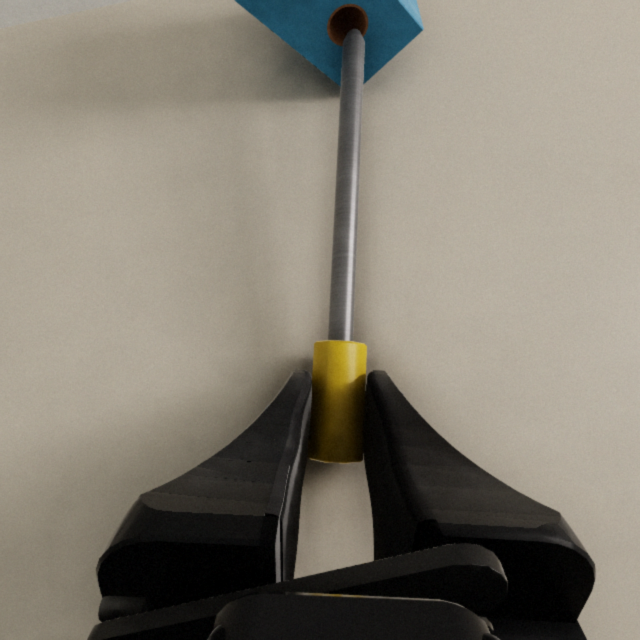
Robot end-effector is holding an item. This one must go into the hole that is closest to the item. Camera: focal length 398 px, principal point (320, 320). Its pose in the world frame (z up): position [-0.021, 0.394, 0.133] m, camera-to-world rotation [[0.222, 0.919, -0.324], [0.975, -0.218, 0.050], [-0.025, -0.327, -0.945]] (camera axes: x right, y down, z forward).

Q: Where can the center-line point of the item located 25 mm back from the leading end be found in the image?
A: (351, 94)
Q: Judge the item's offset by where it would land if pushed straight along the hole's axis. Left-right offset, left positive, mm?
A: -1.8 mm
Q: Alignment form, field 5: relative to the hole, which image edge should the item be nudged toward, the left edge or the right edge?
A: Left edge
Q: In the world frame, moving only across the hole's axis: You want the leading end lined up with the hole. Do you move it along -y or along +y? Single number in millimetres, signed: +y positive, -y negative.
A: -1.9
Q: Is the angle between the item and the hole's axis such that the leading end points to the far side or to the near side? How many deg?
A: near side, 6°
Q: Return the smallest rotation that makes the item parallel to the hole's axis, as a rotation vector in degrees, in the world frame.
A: [-1, -8, 9]
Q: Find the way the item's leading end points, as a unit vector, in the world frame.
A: [-0.95, 0.28, 0.14]
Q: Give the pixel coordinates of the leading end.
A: (354, 34)
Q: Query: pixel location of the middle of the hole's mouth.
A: (347, 26)
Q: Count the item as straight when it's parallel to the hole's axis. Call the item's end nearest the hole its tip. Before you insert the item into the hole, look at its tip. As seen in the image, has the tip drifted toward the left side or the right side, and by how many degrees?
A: The right side, 10 degrees
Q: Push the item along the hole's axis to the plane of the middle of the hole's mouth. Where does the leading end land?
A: (352, 25)
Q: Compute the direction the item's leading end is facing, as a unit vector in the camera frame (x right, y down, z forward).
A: [0.05, -0.98, 0.19]
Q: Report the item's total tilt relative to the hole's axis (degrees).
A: 12°
